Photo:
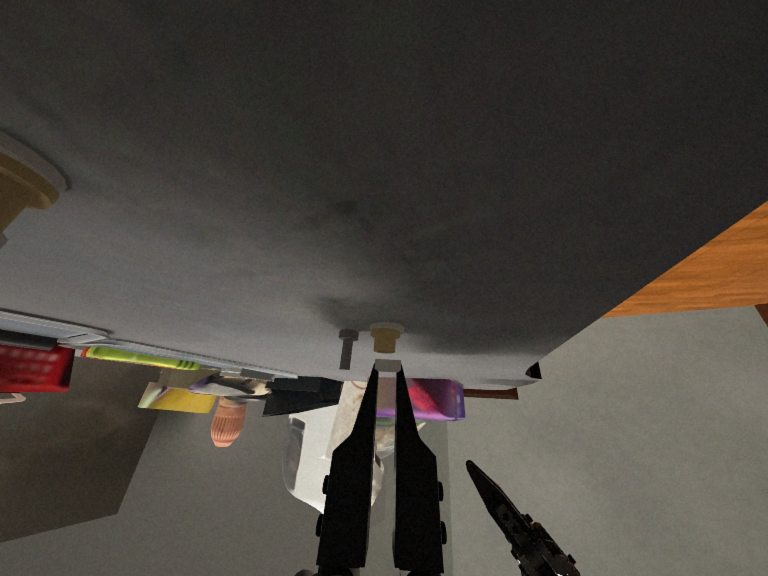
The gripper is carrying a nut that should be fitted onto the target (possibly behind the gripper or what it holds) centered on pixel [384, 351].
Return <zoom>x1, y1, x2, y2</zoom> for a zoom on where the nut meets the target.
<zoom>330, 300, 430, 400</zoom>
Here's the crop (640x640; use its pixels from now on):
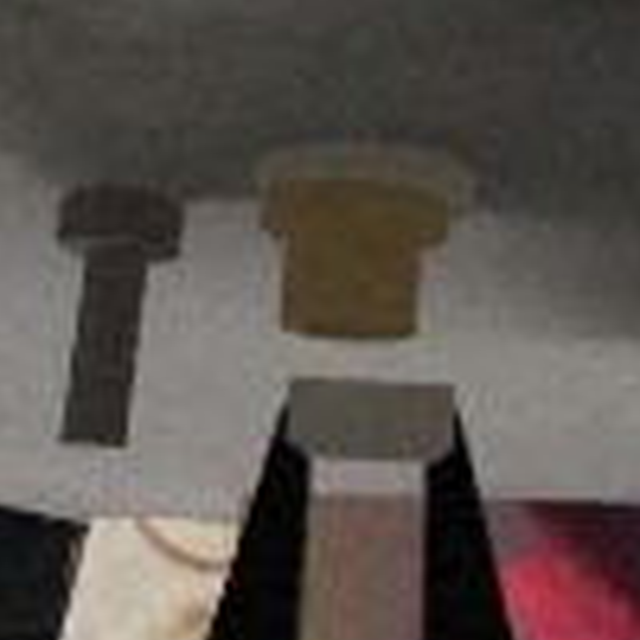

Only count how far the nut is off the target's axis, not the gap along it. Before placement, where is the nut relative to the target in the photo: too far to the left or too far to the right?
It's too far to the right.
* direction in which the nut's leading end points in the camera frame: [0.05, -0.95, 0.30]
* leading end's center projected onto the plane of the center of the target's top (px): [374, 331]
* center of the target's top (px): [348, 329]

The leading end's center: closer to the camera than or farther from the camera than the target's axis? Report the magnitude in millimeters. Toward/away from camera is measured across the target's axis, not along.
Unclear from this view: probably between 9.0 mm closer and 1.0 mm farther. A closer look or another angle would help.

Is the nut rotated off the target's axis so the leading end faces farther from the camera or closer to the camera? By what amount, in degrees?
closer, 8°

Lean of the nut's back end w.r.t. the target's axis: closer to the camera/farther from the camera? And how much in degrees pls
farther, 8°
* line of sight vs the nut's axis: 89°
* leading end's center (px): [371, 382]
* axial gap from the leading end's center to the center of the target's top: 3.5 mm
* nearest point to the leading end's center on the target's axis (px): [345, 380]
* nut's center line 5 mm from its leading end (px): [368, 458]
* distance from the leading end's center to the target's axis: 1.9 mm
